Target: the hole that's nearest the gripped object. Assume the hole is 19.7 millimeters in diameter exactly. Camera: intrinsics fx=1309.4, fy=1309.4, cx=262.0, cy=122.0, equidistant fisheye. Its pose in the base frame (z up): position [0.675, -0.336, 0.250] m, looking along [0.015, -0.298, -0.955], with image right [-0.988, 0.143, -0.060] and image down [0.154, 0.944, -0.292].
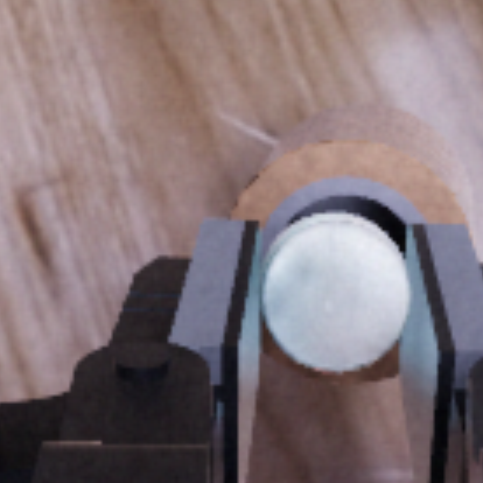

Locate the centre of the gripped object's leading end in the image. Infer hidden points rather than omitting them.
(333, 287)
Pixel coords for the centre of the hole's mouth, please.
(347, 266)
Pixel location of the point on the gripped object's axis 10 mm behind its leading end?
(334, 292)
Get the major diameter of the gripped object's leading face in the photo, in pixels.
151
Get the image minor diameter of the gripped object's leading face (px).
149
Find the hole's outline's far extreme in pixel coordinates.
(325, 332)
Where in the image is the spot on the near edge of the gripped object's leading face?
(355, 215)
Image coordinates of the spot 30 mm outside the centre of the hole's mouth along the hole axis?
(324, 339)
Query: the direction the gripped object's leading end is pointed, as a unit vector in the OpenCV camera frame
[0.04, 0.07, 1.00]
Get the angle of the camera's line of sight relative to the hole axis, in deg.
17
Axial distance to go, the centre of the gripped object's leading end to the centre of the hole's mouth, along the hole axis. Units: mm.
15.3 mm
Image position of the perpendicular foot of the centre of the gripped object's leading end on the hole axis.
(336, 300)
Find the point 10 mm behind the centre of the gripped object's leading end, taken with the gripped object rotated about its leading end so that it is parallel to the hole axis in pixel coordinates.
(325, 312)
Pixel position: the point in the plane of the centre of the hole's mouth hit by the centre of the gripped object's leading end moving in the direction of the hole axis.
(344, 254)
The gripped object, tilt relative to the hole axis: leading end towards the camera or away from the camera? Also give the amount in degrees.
15° away
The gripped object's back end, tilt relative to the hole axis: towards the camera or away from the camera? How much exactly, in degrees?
15° towards
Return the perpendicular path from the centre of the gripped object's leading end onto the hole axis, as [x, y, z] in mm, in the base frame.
[-0.2, 1.5, -0.7]
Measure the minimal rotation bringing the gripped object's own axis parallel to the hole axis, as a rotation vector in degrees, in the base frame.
[-12, 8, -2]
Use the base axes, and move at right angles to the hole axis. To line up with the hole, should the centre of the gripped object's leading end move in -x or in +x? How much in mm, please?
0.2 mm -x
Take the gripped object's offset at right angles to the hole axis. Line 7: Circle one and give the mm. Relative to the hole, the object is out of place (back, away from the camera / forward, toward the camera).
Forward, toward the camera, 1.4 mm
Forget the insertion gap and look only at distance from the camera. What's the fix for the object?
Move it away from the camera.
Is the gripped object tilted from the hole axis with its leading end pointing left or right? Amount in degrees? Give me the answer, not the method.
2° left
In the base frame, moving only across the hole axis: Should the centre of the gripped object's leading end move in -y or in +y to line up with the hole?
+y
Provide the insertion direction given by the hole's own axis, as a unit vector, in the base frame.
[-0.16, -0.43, -0.89]
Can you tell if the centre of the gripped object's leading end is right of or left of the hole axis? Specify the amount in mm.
0.8 mm left
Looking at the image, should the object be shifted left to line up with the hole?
No
